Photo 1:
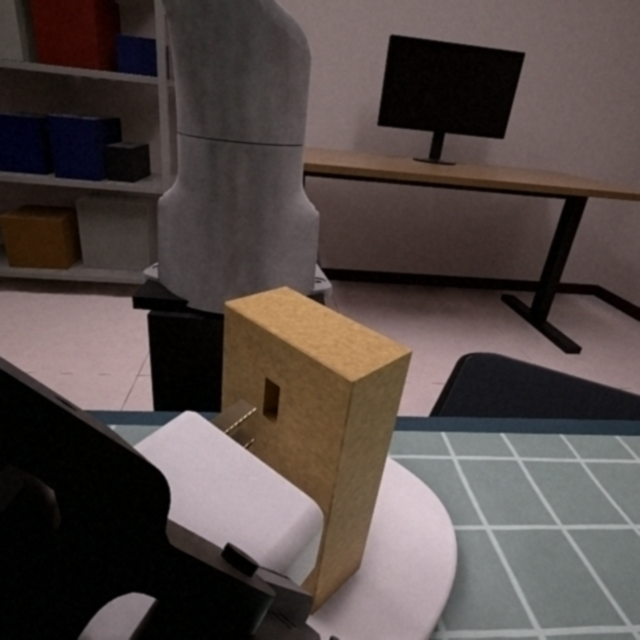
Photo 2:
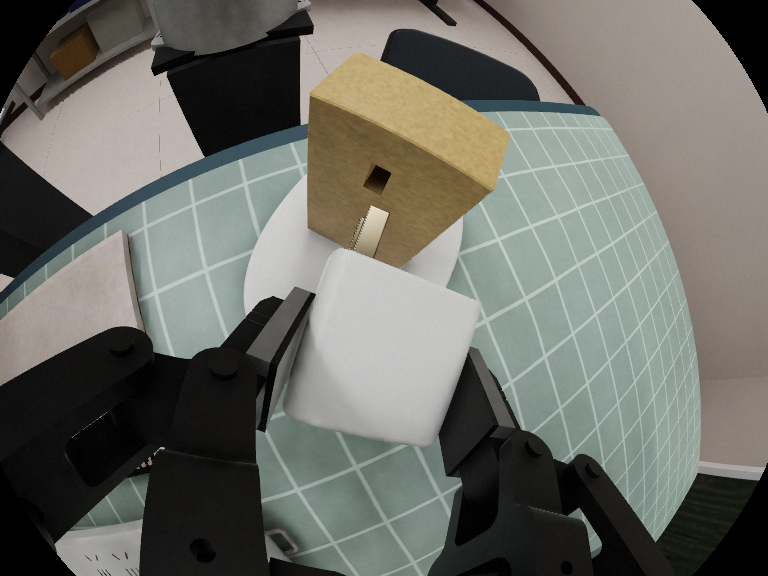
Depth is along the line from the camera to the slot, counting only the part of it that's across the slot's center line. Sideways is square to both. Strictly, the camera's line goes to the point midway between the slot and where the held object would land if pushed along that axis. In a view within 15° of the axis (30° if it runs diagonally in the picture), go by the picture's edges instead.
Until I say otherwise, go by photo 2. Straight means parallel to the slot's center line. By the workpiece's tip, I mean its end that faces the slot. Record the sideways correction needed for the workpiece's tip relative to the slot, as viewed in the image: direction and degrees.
Right, 8.4°
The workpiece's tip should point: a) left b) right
b
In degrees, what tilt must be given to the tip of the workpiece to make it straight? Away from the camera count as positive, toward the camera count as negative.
+7.1°
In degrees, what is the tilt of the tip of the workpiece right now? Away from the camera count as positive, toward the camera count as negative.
-7.1°
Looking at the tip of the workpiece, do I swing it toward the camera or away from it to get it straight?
Away
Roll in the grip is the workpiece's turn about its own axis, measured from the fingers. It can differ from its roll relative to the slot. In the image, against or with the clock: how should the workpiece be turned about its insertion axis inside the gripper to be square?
against the clock
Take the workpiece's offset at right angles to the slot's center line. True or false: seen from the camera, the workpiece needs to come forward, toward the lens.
False
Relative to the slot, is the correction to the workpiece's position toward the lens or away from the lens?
Away from the lens
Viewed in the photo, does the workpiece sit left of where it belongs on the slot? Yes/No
No
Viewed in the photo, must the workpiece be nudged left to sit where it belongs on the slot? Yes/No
Yes
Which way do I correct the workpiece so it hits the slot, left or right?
left
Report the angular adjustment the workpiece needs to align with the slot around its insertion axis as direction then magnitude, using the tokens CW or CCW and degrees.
CCW 5.6
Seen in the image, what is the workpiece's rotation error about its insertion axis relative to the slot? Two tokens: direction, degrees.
clockwise 5.6
